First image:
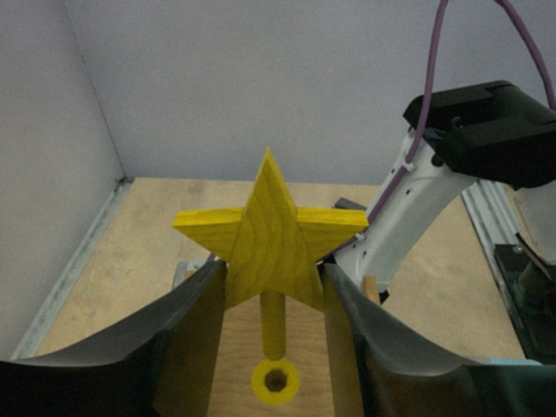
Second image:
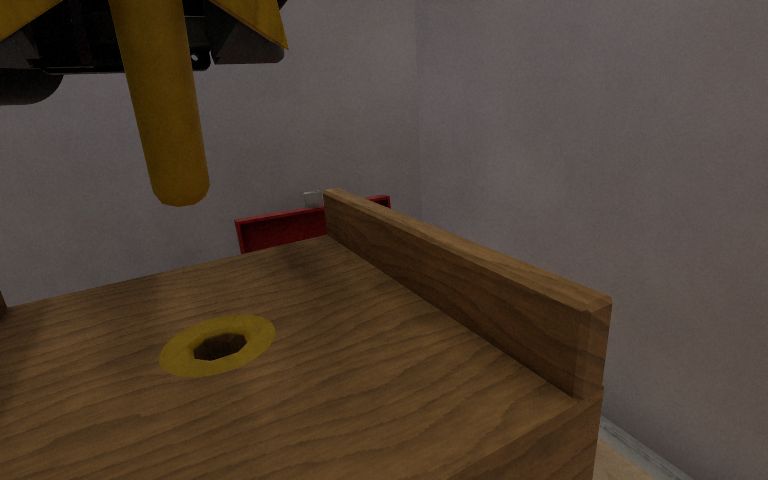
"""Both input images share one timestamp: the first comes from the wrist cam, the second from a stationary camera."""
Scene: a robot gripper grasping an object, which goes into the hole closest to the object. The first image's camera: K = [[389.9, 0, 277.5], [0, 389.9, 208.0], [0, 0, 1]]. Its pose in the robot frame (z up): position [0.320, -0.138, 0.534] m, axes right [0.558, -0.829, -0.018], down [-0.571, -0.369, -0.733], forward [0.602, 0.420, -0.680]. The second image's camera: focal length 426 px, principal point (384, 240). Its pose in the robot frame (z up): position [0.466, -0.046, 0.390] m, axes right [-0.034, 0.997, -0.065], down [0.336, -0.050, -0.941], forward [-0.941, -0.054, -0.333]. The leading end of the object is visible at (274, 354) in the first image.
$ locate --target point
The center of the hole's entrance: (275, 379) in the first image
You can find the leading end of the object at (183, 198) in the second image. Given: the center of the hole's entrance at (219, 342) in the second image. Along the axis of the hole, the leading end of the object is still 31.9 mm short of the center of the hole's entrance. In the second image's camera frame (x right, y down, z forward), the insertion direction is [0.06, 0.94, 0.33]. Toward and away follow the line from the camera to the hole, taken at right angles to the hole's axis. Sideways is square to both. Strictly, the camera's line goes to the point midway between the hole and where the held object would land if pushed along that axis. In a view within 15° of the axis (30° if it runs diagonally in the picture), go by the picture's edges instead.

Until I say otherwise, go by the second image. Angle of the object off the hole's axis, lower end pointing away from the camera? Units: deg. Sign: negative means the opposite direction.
15.0
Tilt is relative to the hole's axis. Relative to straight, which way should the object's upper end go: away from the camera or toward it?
Its upper end should go away from the camera.
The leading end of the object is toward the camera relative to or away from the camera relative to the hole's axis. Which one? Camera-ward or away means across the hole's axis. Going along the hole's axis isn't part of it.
Away
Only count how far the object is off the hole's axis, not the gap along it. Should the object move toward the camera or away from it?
toward
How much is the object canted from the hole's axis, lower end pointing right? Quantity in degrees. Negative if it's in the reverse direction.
-1.8
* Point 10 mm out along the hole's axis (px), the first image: (275, 370)
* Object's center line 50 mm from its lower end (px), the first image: (271, 259)
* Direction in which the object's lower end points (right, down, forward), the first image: [0.02, 0.89, 0.47]
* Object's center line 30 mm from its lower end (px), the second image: (151, 30)
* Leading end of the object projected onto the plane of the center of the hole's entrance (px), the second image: (215, 337)
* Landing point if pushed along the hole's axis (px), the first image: (276, 385)
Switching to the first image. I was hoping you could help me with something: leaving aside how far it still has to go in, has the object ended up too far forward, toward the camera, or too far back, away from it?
forward
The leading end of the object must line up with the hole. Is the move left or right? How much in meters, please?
Left, 0.0002 m
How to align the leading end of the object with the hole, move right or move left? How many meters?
Left, 0.0002 m
